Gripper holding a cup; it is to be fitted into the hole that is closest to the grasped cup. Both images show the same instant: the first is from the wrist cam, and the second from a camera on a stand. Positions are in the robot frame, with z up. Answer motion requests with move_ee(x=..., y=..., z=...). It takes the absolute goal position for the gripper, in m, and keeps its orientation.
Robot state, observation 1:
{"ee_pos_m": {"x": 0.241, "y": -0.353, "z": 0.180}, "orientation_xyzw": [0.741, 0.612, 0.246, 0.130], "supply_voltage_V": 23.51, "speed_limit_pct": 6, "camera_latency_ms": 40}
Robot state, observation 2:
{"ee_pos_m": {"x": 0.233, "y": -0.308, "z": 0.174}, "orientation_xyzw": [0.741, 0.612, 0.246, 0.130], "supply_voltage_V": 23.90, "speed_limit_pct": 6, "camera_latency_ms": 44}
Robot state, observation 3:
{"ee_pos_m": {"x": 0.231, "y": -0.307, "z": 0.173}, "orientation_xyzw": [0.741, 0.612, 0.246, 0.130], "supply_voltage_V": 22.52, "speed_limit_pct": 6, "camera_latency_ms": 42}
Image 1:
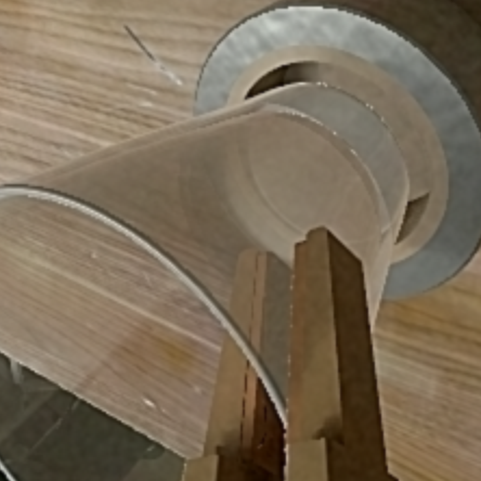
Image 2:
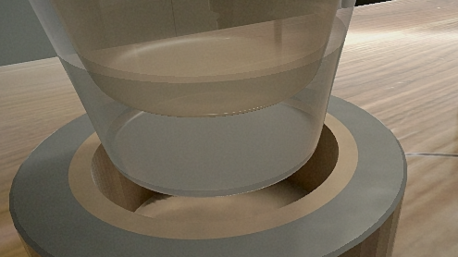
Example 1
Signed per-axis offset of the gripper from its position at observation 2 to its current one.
{"x": -0.002, "y": 0.001, "z": -0.001}

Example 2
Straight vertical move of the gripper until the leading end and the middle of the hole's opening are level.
move_ee(x=0.231, y=-0.307, z=0.170)
